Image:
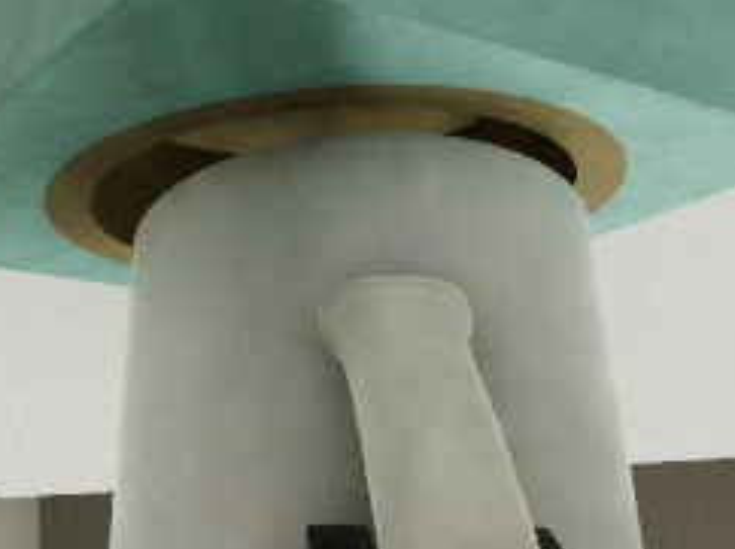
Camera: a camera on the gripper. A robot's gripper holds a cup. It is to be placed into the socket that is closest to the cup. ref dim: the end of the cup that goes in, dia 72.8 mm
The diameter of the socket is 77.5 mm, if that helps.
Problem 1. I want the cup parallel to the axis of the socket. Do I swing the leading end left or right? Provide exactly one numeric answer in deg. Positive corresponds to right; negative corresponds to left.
-1

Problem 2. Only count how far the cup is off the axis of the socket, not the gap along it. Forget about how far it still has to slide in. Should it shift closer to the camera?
No

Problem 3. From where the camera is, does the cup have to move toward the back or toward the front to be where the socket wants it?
back

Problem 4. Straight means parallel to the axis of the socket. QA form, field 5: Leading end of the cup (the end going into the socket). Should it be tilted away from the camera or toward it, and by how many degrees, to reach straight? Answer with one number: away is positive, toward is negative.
-8°
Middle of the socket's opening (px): [329, 201]
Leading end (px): [356, 242]
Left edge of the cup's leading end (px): [135, 254]
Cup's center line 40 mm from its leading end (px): [366, 486]
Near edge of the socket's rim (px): [322, 108]
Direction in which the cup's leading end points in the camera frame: [0.00, -0.96, 0.29]
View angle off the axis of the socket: 71°
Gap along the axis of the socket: 9 mm
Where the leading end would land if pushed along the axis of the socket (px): [353, 188]
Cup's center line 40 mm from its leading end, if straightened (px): [368, 494]
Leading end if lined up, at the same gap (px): [331, 254]
